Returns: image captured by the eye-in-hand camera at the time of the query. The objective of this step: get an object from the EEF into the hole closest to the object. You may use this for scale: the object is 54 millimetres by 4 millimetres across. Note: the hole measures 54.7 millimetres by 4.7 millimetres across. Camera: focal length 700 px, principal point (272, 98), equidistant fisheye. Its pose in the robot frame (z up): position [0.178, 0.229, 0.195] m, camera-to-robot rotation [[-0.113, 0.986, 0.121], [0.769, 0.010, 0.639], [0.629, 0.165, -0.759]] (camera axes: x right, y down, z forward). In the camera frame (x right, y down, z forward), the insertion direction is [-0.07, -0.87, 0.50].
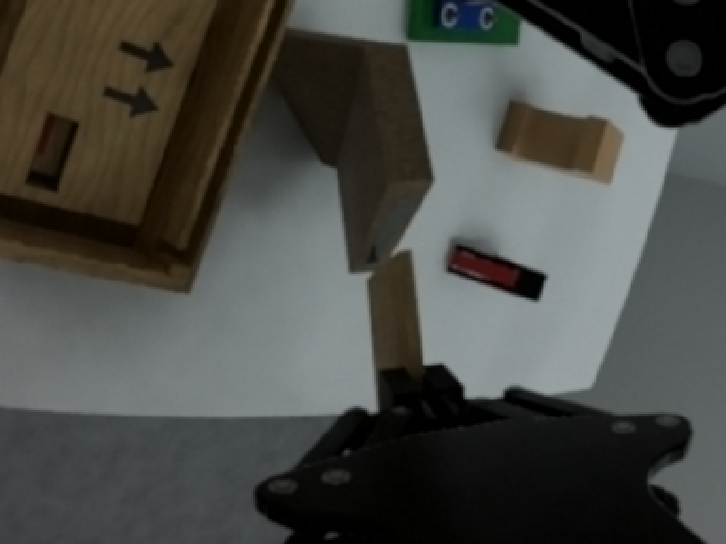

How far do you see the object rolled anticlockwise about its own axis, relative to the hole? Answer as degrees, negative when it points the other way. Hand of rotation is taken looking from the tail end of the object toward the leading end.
-1
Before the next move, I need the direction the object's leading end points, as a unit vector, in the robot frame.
[-0.85, 0.19, -0.49]
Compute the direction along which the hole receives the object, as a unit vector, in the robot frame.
[-0.79, 0.25, -0.57]
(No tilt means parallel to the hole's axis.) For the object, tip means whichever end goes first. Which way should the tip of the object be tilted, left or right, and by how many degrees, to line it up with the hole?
Left, 2 degrees
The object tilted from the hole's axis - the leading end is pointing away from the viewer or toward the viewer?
toward
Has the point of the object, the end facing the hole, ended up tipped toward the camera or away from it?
Toward the camera
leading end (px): (386, 266)
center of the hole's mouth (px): (383, 239)
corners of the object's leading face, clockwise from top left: (365, 278), (397, 250), (411, 249), (377, 277)
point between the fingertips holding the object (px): (407, 391)
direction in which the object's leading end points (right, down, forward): [-0.06, -0.92, 0.39]
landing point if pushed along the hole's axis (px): (382, 239)
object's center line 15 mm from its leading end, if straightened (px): (392, 312)
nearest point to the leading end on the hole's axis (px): (387, 266)
